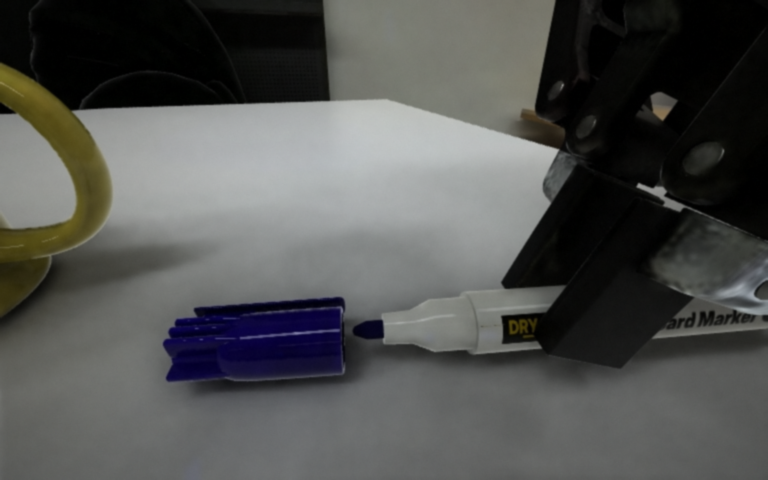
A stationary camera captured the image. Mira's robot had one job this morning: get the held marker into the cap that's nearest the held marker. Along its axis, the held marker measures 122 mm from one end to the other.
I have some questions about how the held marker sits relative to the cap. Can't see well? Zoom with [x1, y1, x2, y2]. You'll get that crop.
[300, 250, 440, 390]
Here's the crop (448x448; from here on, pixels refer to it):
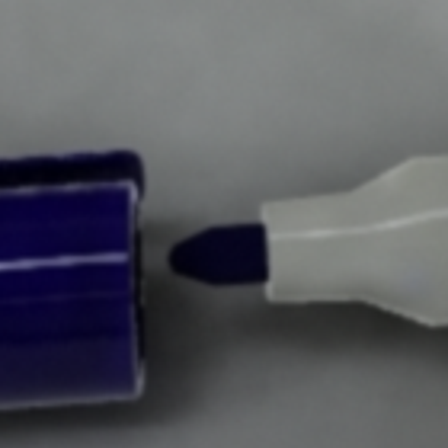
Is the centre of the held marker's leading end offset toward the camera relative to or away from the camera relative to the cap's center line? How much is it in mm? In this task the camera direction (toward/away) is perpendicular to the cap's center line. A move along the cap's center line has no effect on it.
Hard to tell from this view: probably between 6 mm toward and 15 mm away. I'd look again from closer, or from another side.
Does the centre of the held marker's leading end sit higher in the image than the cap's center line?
Yes
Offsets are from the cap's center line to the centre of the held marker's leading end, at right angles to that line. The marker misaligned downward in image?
No
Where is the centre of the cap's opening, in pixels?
(138, 286)
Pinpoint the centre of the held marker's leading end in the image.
(166, 259)
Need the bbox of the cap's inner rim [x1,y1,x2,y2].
[132, 198, 142, 379]
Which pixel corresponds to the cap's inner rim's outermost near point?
(133, 287)
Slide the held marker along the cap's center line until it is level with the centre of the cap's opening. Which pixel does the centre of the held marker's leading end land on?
(136, 261)
